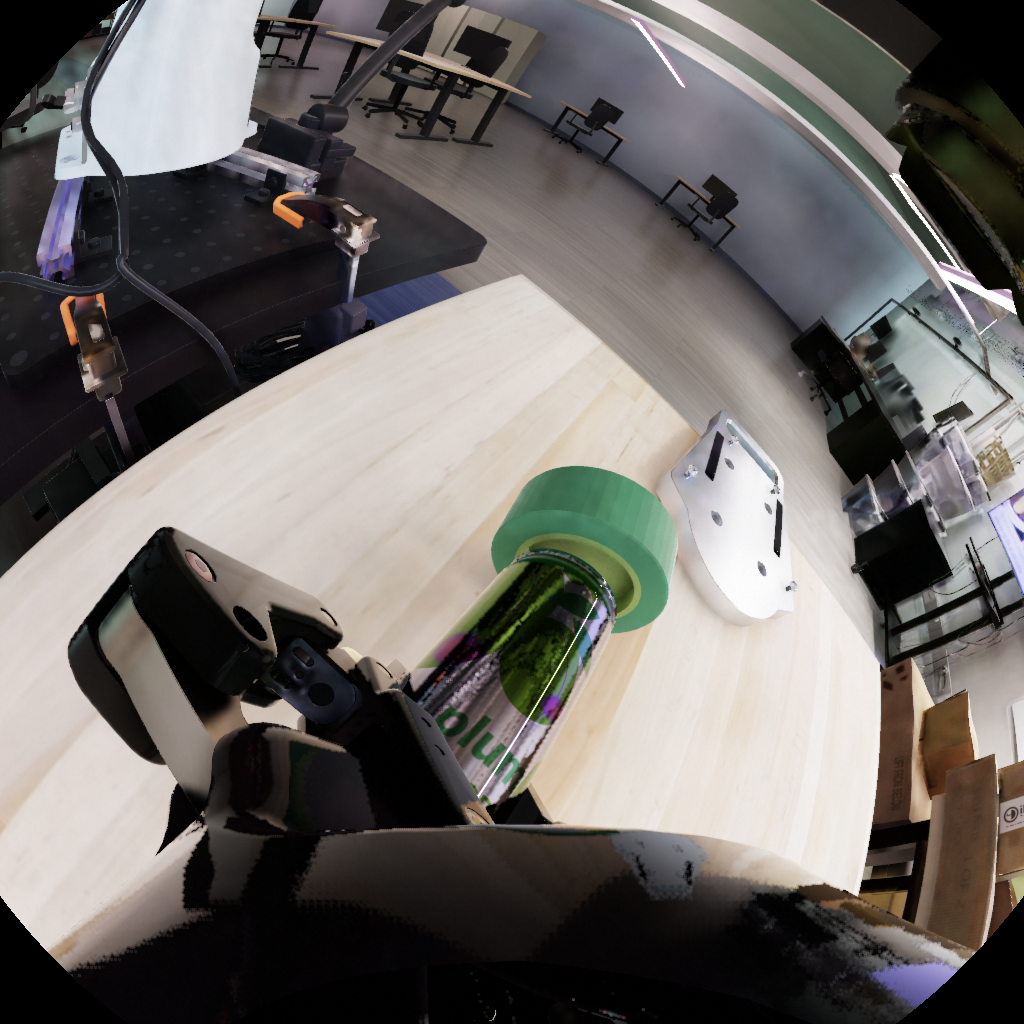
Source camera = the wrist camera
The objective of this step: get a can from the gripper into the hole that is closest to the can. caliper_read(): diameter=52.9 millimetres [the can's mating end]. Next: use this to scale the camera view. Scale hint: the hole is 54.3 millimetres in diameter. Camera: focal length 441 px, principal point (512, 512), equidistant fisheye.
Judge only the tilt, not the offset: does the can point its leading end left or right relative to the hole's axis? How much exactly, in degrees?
right, 8°
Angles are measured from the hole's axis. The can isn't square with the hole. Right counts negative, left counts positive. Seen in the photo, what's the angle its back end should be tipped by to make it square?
-8°
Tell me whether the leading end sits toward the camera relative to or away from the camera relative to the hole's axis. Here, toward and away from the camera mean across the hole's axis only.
toward
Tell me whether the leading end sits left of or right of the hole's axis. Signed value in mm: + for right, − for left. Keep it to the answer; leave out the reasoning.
-3.7
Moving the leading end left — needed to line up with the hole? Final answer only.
no
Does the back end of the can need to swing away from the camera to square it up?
Yes
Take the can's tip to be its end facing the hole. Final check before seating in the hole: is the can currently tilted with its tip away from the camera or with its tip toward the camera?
It is tilted with its tip 11° away from the camera.
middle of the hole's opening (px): (575, 581)
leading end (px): (559, 598)
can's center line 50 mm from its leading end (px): (501, 682)
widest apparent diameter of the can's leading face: 120 px
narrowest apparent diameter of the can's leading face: 83 px
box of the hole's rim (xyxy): [520, 538, 634, 616]
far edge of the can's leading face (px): (544, 633)
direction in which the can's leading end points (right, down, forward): [0.48, -0.46, 0.75]
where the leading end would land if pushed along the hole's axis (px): (570, 572)
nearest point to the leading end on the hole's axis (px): (565, 607)
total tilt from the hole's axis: 14°
